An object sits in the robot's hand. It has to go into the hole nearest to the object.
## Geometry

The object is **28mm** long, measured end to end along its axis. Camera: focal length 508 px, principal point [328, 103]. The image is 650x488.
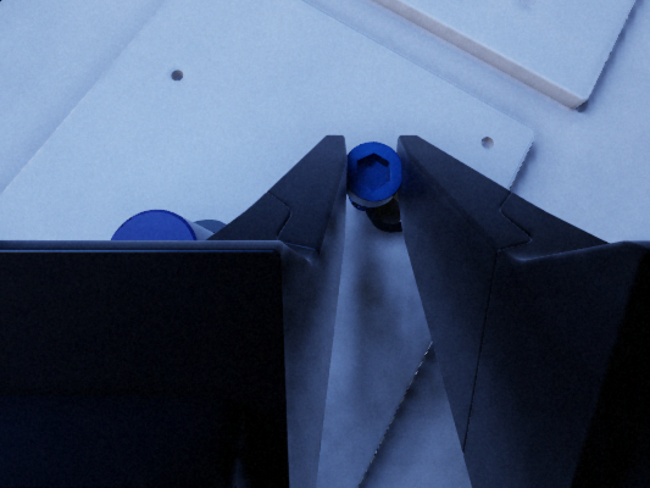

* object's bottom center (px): [363, 194]
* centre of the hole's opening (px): [390, 206]
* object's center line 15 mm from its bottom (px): [368, 183]
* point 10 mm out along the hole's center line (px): [396, 200]
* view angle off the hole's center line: 11 degrees
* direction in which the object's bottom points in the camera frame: [-0.01, 0.34, 0.94]
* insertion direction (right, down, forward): [-0.01, 0.34, 0.94]
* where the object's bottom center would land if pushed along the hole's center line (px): [363, 195]

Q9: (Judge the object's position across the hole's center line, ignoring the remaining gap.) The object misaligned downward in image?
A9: No

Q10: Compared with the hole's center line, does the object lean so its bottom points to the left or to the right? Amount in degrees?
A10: 1 degree right

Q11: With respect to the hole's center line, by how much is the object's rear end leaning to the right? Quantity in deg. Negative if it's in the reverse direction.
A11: -1
